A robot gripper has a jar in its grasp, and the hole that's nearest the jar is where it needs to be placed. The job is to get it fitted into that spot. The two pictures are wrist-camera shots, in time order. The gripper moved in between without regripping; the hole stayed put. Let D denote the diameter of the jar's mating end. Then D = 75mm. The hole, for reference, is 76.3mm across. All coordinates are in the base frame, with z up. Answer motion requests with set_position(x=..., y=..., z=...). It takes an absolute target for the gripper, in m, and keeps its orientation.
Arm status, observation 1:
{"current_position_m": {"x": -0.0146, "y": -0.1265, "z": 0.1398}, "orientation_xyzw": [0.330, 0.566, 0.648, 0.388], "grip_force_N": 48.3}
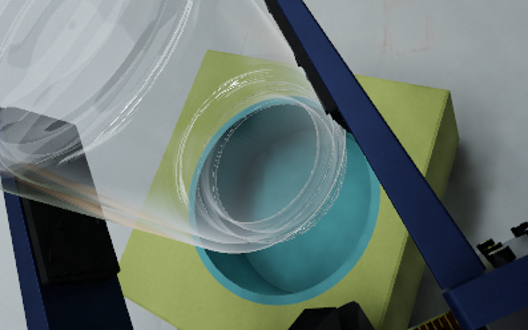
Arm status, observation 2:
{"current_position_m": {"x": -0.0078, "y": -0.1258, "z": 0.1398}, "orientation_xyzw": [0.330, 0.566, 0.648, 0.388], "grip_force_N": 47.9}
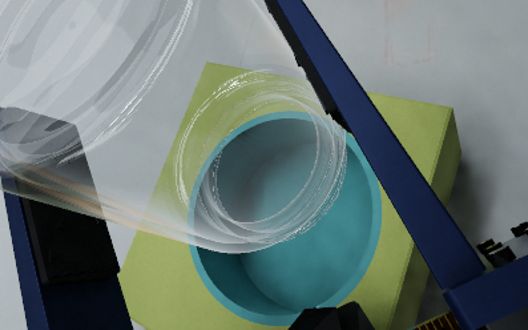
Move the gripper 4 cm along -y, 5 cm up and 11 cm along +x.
set_position(x=0.1022, y=-0.1658, z=0.1898)
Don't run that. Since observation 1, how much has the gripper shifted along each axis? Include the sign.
{"x": 0.0068, "y": 0.0007, "z": 0.0000}
